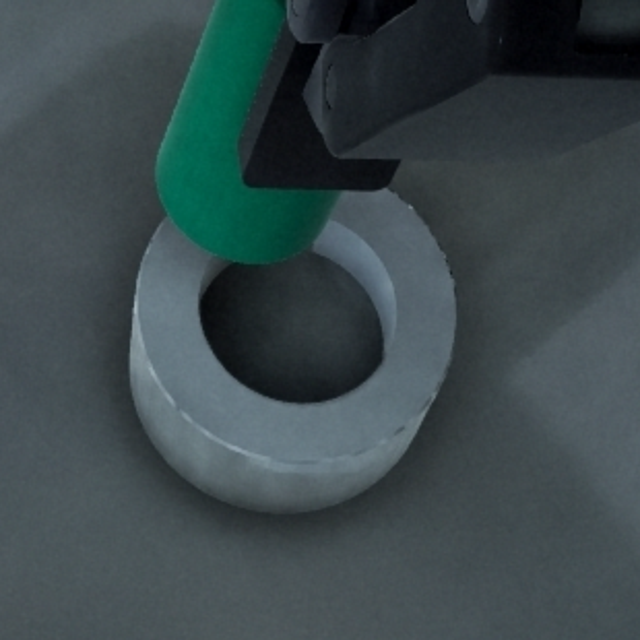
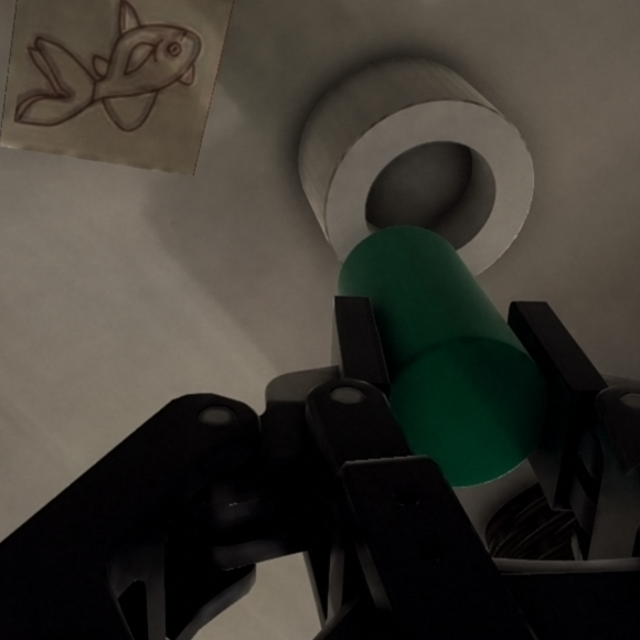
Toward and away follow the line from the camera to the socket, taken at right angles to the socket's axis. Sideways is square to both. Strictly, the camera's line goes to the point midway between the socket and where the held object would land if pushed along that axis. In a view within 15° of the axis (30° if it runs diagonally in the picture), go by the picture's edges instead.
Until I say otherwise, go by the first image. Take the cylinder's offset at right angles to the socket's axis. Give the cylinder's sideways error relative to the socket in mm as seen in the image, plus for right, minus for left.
-13.1 mm
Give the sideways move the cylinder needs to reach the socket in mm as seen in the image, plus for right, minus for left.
+13.1 mm
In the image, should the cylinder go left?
No
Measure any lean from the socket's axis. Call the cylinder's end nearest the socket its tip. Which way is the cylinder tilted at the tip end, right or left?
Left
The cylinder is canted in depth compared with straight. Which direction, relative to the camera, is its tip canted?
Toward the camera
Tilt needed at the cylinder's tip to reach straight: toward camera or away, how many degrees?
Away, 11°
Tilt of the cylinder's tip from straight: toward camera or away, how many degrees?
Toward, 11°
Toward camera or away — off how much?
9.6 mm away from the camera.
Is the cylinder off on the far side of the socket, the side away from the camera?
Yes
